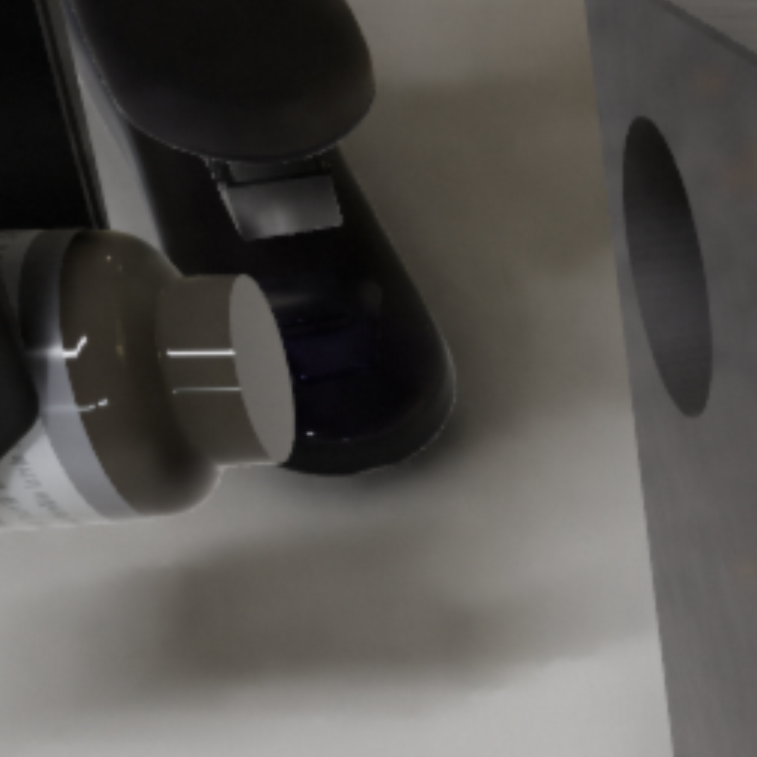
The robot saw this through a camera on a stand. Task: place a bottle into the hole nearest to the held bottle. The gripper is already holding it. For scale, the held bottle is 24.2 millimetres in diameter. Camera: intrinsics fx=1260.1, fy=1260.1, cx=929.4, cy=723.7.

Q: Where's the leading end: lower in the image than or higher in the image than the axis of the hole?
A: lower
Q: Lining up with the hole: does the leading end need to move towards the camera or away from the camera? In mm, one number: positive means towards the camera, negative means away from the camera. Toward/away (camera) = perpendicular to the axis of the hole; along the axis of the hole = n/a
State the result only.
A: 13
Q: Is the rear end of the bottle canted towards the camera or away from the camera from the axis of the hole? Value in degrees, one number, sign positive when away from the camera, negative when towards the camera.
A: 13.0
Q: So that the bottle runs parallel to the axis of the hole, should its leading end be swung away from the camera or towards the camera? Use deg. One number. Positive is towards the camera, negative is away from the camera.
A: -13.0
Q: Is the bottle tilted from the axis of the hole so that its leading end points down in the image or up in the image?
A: down
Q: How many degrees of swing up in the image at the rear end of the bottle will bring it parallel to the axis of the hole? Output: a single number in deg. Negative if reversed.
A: -4.3
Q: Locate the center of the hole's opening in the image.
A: (664, 273)
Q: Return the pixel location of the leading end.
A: (264, 370)
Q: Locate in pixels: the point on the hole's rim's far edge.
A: (633, 280)
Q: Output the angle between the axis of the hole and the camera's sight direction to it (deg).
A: 75.7°
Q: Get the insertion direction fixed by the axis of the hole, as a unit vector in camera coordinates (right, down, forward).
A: [0.90, -0.25, 0.37]
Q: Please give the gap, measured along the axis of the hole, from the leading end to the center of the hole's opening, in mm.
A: 34 mm
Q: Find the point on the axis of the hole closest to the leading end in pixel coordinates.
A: (245, 325)
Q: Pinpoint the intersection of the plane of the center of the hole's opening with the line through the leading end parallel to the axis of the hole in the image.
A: (640, 319)
